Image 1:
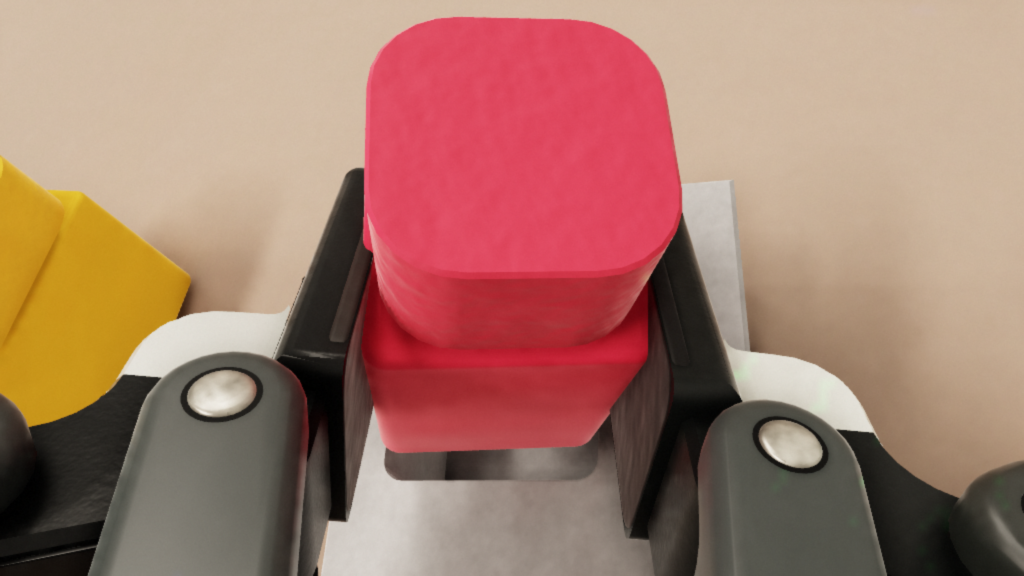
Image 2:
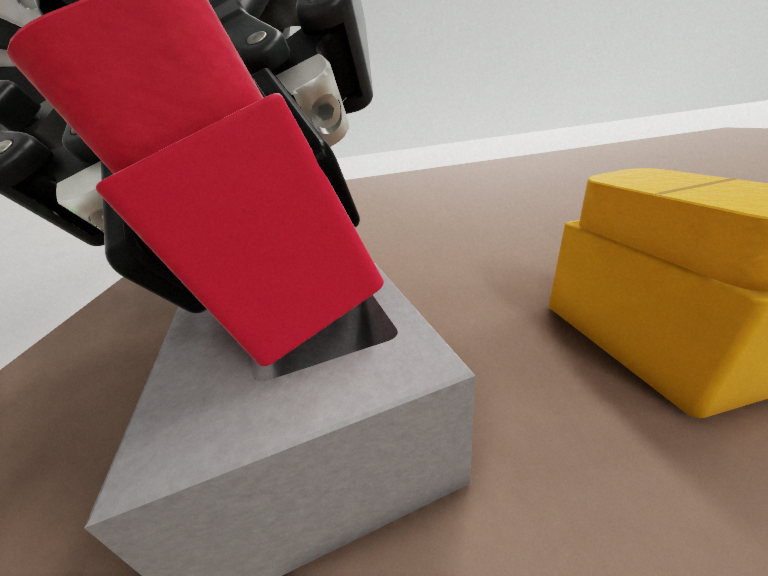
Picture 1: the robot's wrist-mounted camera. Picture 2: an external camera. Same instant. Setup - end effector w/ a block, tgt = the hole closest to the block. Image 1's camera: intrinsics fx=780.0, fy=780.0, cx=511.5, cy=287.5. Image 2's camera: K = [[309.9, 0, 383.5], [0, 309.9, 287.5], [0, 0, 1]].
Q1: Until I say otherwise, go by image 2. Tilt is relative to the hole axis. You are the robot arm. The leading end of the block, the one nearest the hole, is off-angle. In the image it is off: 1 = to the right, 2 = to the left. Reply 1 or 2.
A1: 1
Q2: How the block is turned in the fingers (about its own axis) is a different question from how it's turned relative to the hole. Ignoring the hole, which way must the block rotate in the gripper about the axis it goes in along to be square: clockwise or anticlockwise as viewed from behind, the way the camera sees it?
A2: clockwise
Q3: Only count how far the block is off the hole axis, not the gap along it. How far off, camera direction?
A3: 1.5 mm too close to the camera.
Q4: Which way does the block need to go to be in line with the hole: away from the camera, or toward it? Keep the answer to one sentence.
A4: It needs to go away from the camera.
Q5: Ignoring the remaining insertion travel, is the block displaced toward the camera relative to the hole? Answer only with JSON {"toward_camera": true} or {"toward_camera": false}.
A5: {"toward_camera": true}
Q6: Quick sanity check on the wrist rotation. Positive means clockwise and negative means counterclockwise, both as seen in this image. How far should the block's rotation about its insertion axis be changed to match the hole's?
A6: 6°
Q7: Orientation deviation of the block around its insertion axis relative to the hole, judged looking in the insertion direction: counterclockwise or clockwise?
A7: counterclockwise
